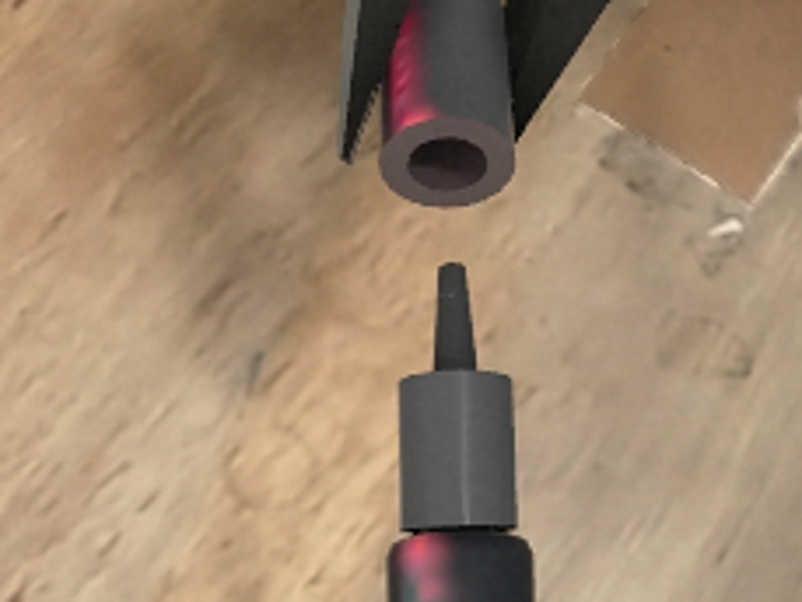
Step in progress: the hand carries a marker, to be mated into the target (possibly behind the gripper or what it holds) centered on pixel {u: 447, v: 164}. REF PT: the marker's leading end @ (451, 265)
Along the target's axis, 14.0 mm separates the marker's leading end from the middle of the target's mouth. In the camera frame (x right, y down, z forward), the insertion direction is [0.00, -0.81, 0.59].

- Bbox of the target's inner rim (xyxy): [407, 137, 487, 190]
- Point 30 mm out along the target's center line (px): (453, 399)
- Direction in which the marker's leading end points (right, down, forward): [-0.02, -0.95, 0.30]
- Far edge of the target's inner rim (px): (448, 191)
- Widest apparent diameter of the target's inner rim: 81 px
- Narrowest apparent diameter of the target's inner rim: 53 px
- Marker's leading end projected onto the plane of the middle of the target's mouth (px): (449, 164)
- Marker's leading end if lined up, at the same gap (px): (450, 265)
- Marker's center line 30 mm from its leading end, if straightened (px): (457, 532)

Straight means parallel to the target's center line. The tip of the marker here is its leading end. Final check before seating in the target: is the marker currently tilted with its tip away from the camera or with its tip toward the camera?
It is tilted with its tip 18.8° toward the camera.

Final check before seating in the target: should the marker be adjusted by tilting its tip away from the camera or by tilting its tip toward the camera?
It should be adjusted by tilting its tip 18.8° away from the camera.
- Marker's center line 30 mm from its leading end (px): (459, 556)
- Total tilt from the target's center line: 18.8°
